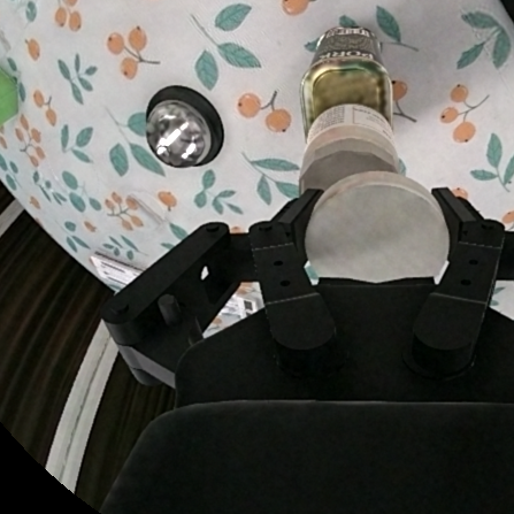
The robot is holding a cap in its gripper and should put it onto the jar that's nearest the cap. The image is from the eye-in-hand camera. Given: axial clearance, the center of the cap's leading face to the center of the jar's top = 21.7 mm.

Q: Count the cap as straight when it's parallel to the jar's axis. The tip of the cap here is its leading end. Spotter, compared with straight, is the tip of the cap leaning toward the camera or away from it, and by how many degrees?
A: Away from the camera, 15°
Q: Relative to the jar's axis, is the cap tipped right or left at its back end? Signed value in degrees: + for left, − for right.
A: 4
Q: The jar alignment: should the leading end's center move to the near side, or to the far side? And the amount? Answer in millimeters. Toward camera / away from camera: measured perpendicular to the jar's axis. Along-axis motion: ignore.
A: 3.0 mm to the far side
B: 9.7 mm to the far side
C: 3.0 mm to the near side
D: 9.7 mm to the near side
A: C
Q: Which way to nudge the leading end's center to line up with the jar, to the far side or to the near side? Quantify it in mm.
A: Near side, 3.0 mm
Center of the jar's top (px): (350, 195)
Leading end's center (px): (377, 233)
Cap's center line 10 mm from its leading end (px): (377, 246)
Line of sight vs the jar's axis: 39°
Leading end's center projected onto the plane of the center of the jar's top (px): (374, 199)
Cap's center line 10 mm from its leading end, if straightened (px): (379, 251)
